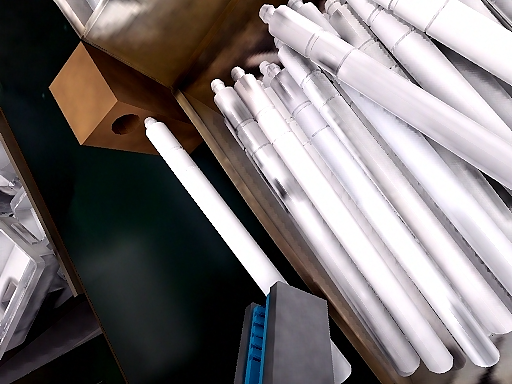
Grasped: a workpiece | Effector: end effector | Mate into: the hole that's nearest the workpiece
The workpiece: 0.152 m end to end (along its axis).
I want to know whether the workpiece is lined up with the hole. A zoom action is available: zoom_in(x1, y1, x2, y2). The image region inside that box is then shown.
zoom_in(100, 90, 200, 190)
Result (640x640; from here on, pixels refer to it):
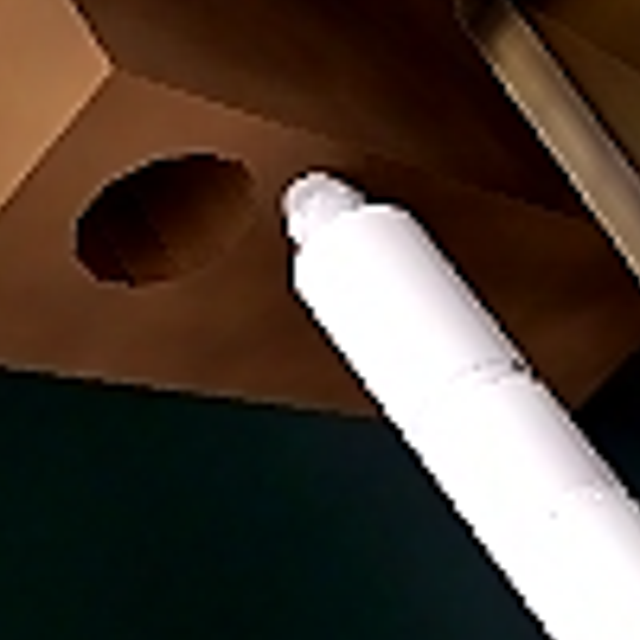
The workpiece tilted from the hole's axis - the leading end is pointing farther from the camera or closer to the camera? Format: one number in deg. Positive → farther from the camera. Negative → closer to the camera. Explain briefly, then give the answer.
If it were straight, the workpiece would be seen about 55° from end-on
It's seen about 47° from end-on
Its rear end leans 55 - 47 = 8° closer to the camera, so its leading end points farther from the camera
Final answer: 8
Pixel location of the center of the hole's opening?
(169, 221)
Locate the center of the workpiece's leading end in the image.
(312, 198)
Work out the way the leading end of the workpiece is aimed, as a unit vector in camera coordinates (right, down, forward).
[-0.61, -0.72, 0.34]
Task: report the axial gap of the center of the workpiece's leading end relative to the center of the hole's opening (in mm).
1.8 mm
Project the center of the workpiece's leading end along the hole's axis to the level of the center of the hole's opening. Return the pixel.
(303, 183)
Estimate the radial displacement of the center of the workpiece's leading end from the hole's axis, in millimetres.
11.7 mm
